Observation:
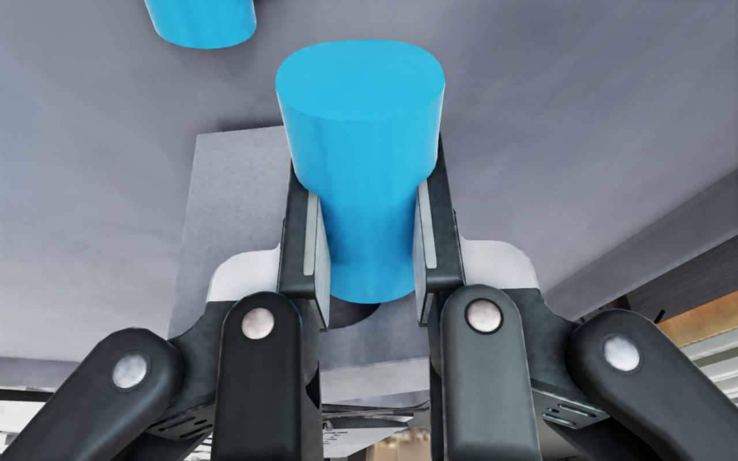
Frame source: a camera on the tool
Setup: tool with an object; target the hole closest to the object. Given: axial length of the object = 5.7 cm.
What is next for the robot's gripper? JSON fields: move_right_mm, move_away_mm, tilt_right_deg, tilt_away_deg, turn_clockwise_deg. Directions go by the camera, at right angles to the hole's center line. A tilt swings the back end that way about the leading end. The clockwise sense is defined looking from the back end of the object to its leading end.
{"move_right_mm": -12.2, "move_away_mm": 0.4, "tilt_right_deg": -2, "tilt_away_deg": -4, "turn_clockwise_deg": 0}
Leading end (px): [371, 263]
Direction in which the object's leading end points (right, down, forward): [0.01, 0.61, 0.79]
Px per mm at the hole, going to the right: 3.4
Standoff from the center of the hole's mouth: 12.1 mm
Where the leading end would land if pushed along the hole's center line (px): [372, 283]
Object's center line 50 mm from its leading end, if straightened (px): [362, 126]
